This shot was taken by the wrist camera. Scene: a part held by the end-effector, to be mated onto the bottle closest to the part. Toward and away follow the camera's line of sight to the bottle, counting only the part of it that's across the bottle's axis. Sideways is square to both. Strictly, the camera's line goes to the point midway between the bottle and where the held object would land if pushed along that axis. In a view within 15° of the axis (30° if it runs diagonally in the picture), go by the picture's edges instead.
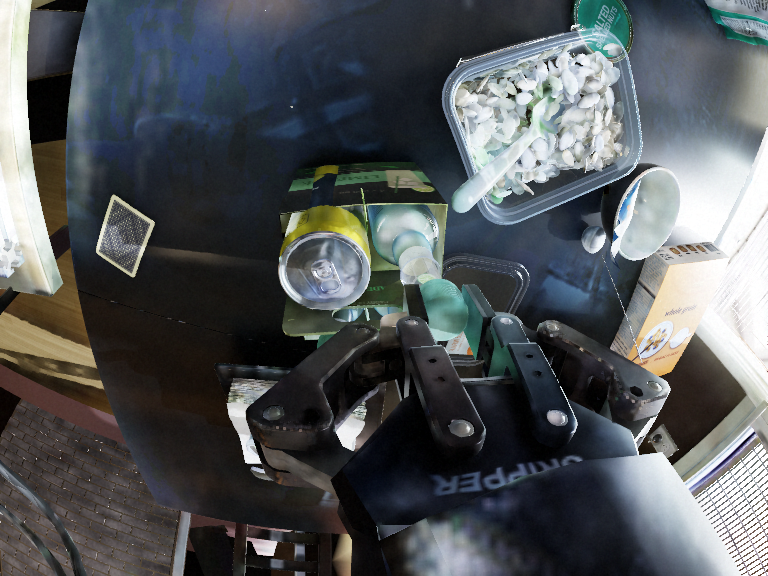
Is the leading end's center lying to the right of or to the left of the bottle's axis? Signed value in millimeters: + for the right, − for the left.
3.4
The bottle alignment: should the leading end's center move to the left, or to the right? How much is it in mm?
3.4 mm left
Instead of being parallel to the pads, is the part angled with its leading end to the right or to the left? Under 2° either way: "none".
none
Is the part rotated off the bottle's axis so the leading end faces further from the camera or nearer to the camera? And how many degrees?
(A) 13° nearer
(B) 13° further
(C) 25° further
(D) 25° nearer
B
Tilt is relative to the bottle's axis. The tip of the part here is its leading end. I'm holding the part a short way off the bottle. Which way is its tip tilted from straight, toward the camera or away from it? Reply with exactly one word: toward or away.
away
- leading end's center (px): (437, 300)
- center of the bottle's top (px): (426, 289)
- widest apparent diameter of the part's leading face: 47 px
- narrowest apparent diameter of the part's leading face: 42 px
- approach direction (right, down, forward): [-0.11, -0.57, 0.81]
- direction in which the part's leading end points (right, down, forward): [-0.02, -0.40, 0.91]
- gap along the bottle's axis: 11.8 mm
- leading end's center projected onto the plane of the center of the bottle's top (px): (432, 287)
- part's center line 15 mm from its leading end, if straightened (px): (444, 318)
